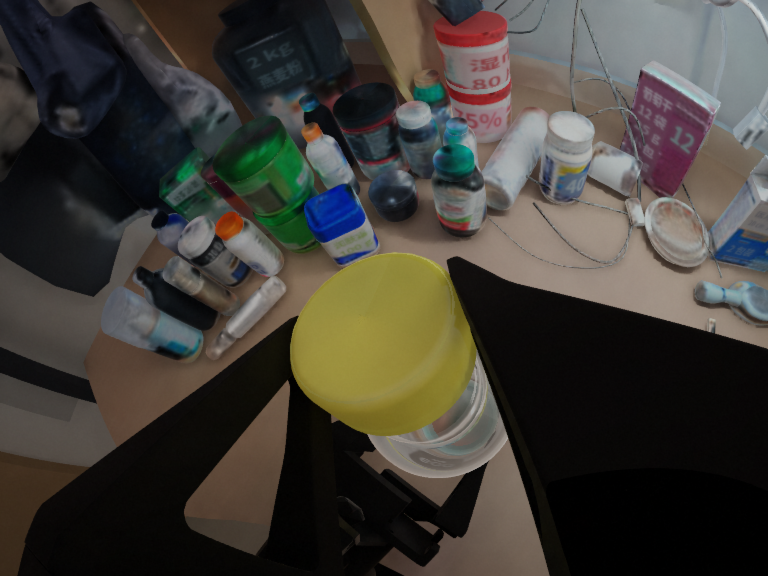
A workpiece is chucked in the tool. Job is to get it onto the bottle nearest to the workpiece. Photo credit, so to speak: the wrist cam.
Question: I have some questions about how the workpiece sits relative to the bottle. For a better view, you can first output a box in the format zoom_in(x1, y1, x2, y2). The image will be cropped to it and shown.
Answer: zoom_in(300, 210, 610, 520)
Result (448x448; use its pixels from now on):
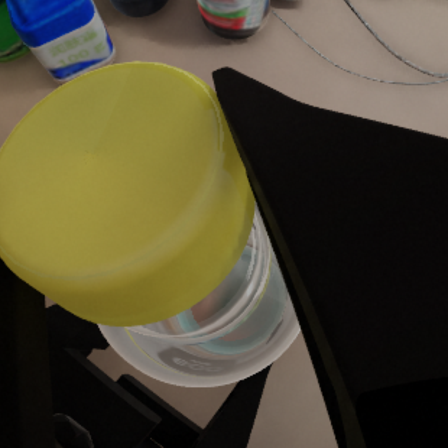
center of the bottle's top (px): (165, 243)
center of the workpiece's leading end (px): (138, 214)
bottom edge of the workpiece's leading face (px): (124, 328)
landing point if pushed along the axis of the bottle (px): (153, 227)
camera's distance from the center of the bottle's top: 9.6 cm
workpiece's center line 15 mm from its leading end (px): (102, 167)
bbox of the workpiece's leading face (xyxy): [36, 120, 256, 328]
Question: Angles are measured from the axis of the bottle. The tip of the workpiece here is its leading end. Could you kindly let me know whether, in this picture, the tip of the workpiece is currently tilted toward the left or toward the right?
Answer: The tip is tilted toward the right.
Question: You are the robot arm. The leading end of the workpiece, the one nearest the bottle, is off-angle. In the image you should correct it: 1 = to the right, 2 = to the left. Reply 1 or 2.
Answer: 2
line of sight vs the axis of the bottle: 15°
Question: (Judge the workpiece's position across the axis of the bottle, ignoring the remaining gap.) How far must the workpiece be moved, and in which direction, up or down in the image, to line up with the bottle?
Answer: 3.4 mm down
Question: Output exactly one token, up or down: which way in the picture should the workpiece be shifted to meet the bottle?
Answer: down
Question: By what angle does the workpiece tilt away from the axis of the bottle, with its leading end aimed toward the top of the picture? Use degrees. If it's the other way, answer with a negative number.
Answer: -17
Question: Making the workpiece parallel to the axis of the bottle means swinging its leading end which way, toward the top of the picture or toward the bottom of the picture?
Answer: up
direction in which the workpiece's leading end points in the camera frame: [0.39, 0.63, 0.67]
